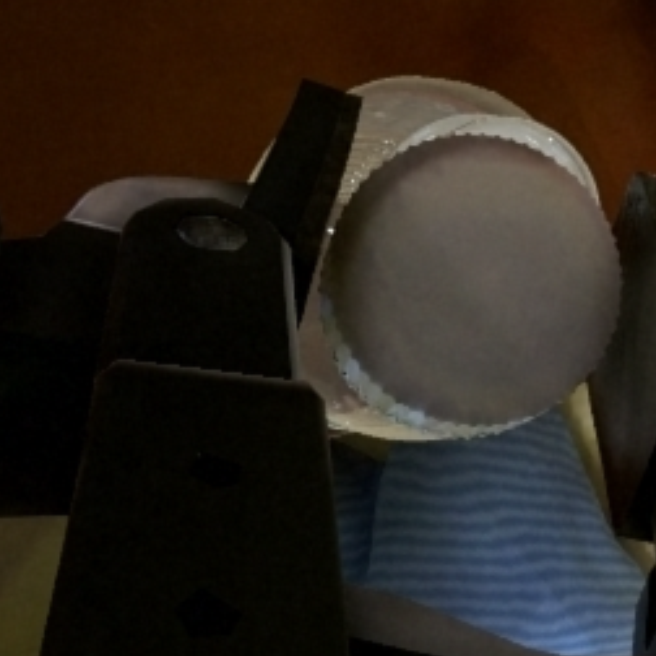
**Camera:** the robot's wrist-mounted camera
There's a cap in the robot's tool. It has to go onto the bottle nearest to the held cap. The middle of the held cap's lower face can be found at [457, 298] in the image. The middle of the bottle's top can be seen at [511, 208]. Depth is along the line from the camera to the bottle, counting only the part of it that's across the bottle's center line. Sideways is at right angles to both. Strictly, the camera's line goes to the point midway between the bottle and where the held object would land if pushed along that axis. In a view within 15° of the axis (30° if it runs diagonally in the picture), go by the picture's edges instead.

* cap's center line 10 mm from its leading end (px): [471, 282]
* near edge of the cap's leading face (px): [329, 358]
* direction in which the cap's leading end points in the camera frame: [-0.19, 0.28, 0.94]
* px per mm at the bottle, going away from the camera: 7.3
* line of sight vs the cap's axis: 13 deg
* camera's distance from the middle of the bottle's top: 14.9 cm
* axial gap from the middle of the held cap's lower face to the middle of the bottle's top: 17.8 mm
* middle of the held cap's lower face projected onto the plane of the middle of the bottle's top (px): [422, 310]
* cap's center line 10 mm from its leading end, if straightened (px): [481, 290]

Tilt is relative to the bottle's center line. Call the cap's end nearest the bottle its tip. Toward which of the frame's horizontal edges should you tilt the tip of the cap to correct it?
Toward the top edge

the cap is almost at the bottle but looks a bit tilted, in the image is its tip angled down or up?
its tip is angled down.

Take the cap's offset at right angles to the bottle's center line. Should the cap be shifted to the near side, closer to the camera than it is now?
No

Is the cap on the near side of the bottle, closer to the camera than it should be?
Yes

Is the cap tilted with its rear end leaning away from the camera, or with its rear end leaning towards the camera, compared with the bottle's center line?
towards

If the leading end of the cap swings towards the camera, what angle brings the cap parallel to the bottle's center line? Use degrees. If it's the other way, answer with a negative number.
3
